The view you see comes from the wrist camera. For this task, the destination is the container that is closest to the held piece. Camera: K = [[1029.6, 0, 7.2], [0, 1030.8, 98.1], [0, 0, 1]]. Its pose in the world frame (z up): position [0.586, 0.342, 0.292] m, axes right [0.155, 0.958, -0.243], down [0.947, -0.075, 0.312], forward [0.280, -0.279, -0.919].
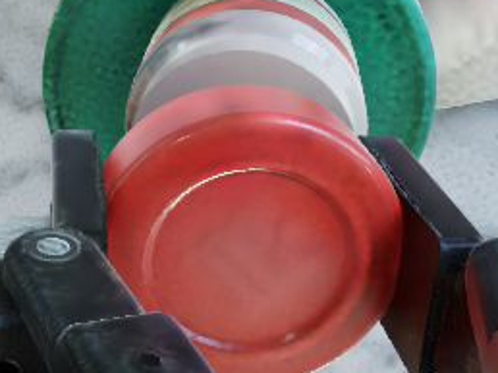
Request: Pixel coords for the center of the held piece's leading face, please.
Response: (233, 218)

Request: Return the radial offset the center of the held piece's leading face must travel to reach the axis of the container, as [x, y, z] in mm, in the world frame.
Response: [0.3, 0.1, 0.0]

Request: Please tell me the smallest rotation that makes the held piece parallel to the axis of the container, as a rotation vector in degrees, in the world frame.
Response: [12, -4, 0]

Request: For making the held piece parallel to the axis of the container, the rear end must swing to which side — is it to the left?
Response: yes

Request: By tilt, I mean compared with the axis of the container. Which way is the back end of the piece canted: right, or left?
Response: It's canted right.

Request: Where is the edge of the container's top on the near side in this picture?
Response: (250, 48)

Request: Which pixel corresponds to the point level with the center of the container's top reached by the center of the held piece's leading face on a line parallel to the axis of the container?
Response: (239, 156)

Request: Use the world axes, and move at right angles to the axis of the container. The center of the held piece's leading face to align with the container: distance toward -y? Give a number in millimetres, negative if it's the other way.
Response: -0.1

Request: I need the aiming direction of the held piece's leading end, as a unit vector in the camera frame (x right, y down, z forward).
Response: [0.03, -0.35, 0.93]

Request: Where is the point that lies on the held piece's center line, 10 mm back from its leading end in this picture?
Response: (245, 250)

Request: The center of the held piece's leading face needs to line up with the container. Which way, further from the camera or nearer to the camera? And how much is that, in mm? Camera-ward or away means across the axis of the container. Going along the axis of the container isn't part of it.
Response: further, 0.3 mm

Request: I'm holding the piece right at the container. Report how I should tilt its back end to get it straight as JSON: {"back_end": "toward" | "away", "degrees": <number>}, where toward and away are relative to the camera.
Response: {"back_end": "toward", "degrees": 2}

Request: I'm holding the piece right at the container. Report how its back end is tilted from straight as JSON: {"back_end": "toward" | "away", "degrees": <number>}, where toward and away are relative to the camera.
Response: {"back_end": "away", "degrees": 2}

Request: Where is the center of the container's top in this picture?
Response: (239, 158)

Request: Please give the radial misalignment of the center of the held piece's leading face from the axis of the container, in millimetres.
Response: 0.3 mm

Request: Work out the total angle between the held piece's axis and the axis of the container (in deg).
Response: 12°
